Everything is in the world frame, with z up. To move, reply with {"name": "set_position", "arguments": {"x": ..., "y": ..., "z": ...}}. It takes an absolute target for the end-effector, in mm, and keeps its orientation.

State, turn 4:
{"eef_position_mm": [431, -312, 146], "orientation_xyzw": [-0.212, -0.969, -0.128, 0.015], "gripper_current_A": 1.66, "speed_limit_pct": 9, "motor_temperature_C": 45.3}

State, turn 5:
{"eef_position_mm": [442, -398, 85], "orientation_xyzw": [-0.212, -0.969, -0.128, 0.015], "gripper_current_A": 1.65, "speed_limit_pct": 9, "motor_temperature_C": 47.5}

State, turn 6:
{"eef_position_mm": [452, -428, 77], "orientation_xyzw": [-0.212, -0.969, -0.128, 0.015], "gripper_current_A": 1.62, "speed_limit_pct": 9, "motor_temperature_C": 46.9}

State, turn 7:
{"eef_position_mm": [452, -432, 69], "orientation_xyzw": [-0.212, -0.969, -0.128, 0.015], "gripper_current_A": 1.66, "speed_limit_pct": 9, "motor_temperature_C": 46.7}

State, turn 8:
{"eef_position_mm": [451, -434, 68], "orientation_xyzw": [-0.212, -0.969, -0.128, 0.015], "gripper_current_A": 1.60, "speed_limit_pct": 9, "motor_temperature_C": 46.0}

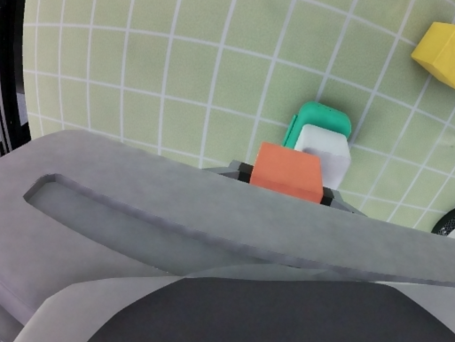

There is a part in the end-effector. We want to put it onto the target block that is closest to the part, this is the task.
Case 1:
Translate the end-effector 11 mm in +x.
{"name": "set_position", "arguments": {"x": 462, "y": -434, "z": 68}}

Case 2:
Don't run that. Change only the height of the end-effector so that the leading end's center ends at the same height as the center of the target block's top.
{"name": "set_position", "arguments": {"x": 451, "y": -434, "z": 64}}

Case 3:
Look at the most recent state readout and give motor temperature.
46.0 C
